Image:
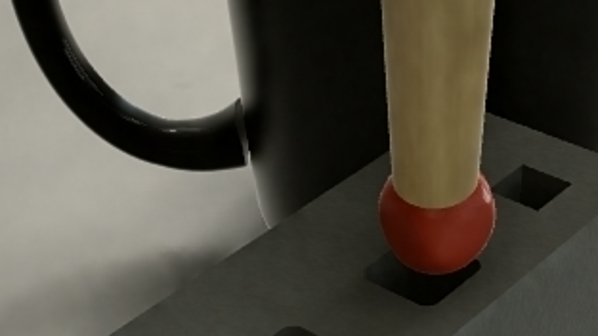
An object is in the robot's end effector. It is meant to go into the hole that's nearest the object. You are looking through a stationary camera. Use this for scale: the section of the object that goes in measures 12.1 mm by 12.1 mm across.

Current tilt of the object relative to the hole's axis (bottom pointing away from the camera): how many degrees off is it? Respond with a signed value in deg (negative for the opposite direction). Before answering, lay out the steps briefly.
If it were straight, the object would be seen about 55° from end-on
It's seen about 47° from end-on
Its rear end leans 55 - 47 = 8° nearer to the camera, so its bottom points further from the camera
Final answer: 8
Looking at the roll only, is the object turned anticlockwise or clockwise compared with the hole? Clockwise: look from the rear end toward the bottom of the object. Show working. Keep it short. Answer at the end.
Across its bottom, its midline runs from (402, 270) to (469, 233)
Matched to the hole, that would run from (409, 275) to (461, 228)
So it's rolled about 14° clockwise
Final answer: Clockwise
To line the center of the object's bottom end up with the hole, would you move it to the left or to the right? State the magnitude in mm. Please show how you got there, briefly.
Bottom at (436, 251), hole at (421, 269)
Gap along the axis ≈ 2.4 mm
Pushed straight in, it lands at (436, 266)
Its miss has a component of 14.1 px to the right
Scale that way ≈ 7.23 px/mm
Offset = 14.1 / 7.23 = 2.0 mm
Final answer: 2.0 mm left
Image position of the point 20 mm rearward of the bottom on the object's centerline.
(437, 125)
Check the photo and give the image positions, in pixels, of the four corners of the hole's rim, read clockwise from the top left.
(356, 274), (415, 231), (487, 264), (429, 310)
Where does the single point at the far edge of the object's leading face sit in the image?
(435, 221)
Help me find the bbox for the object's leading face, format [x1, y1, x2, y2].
[393, 222, 478, 282]
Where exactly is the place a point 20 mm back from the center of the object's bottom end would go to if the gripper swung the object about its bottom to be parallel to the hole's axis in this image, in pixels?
(436, 110)
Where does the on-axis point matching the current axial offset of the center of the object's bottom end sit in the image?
(421, 254)
